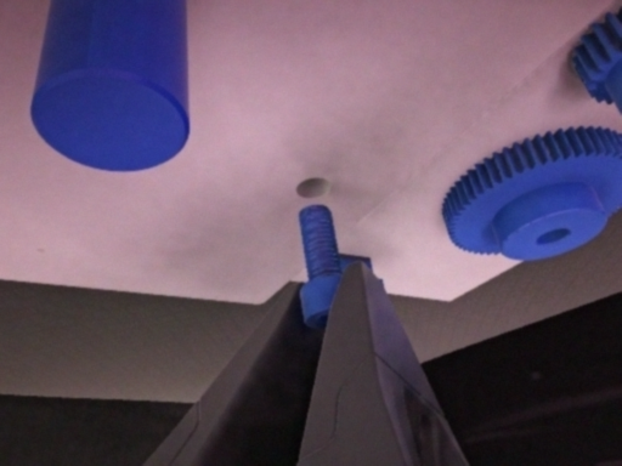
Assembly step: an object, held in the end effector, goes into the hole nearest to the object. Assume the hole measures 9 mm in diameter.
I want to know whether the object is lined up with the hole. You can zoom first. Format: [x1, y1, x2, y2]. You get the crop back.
[180, 130, 410, 360]
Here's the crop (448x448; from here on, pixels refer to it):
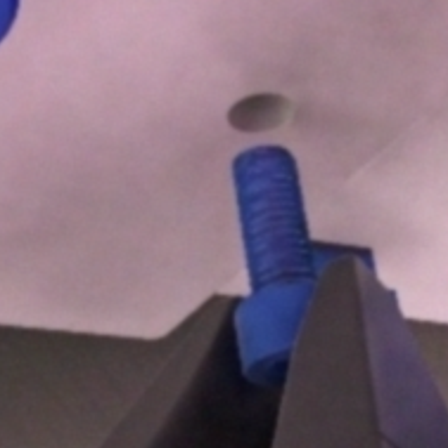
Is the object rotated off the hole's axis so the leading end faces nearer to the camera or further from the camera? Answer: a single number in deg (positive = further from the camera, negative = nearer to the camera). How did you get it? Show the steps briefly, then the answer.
Leading end at [263, 162]
20 mm back along its center line: [288, 302]
If it were straight, that would be at [287, 303]
The difference has a component of 0.6 px nearer to the camera
At about 3.36 px/mm, that's 0.6 / 3.36 = 0.2 mm
Its rear end leans asin(0.2 / 20) = 1° that way, so its leading end points further from the camera
So: 1
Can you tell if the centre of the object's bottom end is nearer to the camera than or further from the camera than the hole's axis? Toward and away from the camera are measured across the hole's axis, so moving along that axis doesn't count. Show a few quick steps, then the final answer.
Leading end at [263, 162], hole at [261, 114]
Gap along the axis ≈ 9.1 mm
Pushed straight in, it lands at [254, 105]
Its miss has a component of 10.0 px nearer to the camera
Scale that way ≈ 4.24 px/mm
Offset = 10.0 / 4.24 = 2.4 mm
So: Nearer
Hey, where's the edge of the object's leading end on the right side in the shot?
[295, 156]
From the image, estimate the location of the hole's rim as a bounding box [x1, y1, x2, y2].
[228, 94, 294, 133]
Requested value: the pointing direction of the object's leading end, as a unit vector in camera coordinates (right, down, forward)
[-0.15, -0.85, 0.50]
